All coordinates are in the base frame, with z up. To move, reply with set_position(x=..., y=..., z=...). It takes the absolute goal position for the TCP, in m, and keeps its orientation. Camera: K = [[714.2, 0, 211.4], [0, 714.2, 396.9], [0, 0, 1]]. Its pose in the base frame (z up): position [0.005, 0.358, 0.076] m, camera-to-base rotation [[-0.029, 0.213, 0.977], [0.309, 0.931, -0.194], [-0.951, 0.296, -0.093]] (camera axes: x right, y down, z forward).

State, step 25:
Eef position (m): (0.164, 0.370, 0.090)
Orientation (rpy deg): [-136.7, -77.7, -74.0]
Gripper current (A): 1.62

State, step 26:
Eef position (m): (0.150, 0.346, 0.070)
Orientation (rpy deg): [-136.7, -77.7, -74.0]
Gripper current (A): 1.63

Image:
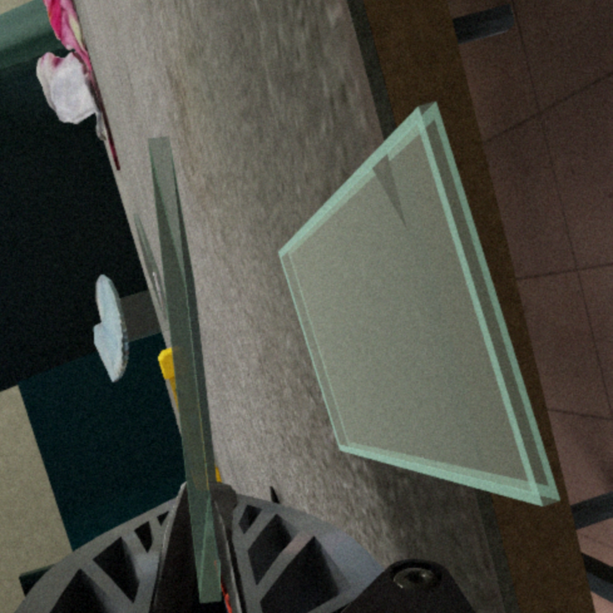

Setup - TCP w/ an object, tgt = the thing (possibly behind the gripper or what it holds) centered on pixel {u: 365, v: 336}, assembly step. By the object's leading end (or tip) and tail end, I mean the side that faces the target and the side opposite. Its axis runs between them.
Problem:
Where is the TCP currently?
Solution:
(0.150, 0.346, 0.070)

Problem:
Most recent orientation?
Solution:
[-136.7, -77.7, -74.0]

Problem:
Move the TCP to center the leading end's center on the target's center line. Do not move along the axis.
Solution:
set_position(x=0.157, y=0.345, z=0.070)

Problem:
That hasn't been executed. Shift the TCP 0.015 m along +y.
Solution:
set_position(x=0.150, y=0.361, z=0.070)
